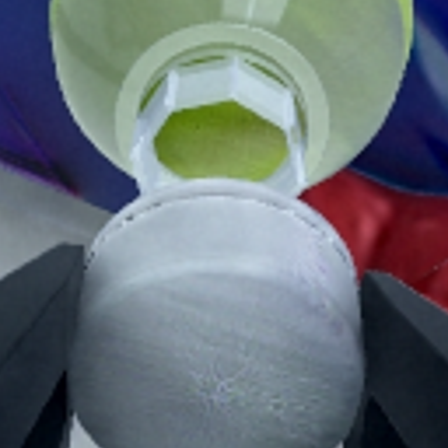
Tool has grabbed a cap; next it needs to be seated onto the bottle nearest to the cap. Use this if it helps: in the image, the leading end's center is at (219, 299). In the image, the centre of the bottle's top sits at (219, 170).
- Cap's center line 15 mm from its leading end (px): (215, 385)
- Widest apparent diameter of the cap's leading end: 277 px
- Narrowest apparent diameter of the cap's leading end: 227 px
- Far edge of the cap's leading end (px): (214, 405)
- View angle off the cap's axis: 35°
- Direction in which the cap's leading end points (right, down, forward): [0.00, -0.56, 0.83]
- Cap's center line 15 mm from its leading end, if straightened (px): (216, 384)
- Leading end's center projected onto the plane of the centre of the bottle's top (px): (224, 157)
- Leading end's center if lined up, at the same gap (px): (212, 315)
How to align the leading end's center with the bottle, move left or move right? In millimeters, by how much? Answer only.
Left, 0.6 mm
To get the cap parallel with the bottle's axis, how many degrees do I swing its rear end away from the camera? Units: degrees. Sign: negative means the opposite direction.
-1
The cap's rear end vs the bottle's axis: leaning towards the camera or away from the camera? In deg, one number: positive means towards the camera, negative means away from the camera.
-1
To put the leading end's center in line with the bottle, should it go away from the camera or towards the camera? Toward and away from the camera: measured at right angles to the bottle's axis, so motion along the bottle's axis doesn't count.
Away
